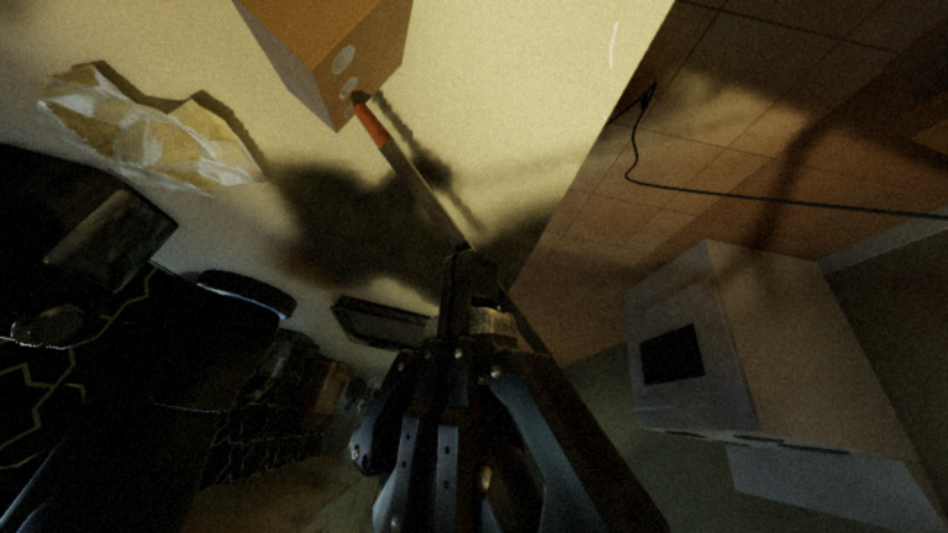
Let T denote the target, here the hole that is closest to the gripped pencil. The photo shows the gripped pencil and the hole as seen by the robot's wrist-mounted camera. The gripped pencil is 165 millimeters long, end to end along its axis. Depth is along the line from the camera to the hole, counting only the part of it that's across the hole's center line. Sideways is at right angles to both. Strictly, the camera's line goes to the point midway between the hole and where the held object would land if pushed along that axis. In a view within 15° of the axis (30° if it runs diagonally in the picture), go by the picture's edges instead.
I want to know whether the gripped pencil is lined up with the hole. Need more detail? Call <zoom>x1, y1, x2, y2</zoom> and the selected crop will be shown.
<zoom>300, 50, 430, 180</zoom>
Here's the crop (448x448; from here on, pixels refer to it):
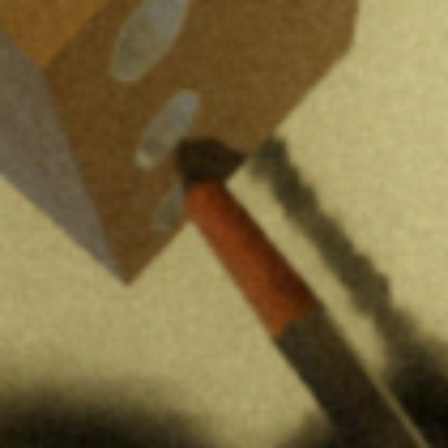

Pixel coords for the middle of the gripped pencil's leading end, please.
(181, 166)

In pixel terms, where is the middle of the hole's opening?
(167, 130)

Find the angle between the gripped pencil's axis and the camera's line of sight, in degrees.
77°

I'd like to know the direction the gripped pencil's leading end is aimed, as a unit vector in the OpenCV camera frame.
[-0.56, -0.73, -0.39]

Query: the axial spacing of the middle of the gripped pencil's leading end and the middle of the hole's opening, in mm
4 mm

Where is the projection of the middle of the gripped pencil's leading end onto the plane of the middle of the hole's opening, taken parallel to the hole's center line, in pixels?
(151, 138)

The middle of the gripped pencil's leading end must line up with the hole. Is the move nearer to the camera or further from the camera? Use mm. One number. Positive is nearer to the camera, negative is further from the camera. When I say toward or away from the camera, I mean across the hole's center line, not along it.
-2

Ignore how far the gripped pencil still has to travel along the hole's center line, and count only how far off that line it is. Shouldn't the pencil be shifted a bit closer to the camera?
No

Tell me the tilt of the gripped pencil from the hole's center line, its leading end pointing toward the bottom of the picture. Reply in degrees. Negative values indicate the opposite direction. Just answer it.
-11

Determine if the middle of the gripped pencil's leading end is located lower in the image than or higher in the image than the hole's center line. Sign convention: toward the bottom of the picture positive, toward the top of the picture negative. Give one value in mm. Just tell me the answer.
2

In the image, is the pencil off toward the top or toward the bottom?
Bottom
